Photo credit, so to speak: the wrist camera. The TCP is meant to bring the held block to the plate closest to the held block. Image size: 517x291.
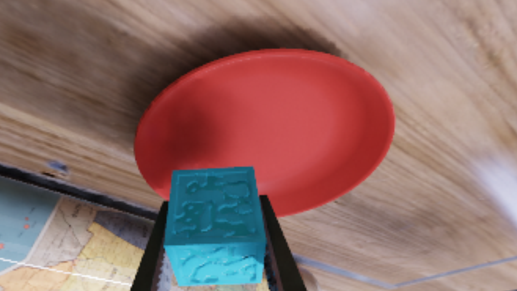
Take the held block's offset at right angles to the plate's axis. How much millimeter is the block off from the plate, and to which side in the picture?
31.4 mm to the left
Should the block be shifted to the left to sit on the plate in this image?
No
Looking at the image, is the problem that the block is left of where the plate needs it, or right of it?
It's left of it.
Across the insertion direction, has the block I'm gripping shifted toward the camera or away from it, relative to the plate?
It has shifted away from the camera.
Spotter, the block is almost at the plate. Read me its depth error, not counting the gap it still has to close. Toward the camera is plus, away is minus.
-4.2 mm
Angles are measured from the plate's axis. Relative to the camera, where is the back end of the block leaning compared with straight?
Toward the camera
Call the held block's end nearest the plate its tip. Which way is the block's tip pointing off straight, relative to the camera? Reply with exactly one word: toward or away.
away
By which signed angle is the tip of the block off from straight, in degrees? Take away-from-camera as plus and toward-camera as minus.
+6°
